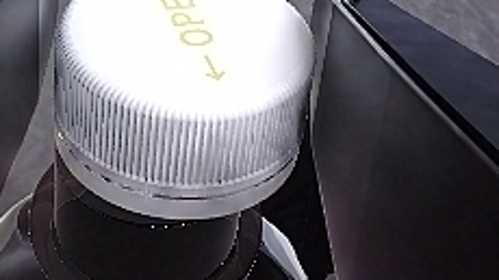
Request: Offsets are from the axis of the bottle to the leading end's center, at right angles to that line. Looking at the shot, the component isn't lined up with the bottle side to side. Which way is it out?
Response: Right
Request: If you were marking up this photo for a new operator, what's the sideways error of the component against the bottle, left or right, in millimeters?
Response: Right, 2.7 mm
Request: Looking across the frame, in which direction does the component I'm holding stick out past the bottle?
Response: To the right.
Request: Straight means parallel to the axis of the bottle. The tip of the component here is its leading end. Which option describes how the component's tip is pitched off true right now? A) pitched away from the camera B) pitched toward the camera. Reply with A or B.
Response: B
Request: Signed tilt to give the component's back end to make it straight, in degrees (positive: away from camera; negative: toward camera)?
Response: -6°
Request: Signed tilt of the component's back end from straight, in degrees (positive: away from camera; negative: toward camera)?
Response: +6°
